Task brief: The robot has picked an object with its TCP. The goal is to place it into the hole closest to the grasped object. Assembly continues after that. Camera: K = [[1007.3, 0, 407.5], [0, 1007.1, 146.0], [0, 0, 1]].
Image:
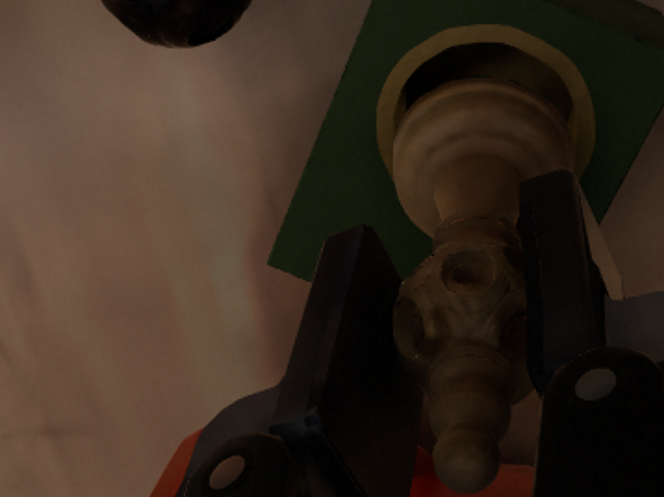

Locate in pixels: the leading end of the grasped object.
(483,153)
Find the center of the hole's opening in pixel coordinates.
(484,129)
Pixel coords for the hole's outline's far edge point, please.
(474,213)
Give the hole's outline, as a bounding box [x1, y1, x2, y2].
[394, 42, 577, 213]
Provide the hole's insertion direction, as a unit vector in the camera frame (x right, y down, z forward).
[0.11, -0.34, 0.93]
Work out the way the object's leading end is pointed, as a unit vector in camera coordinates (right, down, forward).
[0.10, -0.49, 0.86]
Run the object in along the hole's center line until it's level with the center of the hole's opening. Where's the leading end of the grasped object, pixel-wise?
(484,146)
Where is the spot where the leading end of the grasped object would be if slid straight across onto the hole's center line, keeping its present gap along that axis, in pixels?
(483,136)
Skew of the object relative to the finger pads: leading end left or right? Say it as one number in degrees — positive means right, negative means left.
0
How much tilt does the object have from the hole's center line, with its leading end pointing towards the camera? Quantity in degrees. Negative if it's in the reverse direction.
9
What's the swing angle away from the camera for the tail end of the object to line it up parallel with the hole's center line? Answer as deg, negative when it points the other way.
-9
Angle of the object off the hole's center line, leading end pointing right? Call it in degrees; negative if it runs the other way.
-1
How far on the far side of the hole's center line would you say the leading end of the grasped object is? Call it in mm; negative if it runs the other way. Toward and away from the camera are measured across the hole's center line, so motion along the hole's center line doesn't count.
2.9
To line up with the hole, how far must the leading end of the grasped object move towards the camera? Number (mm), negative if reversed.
2.9
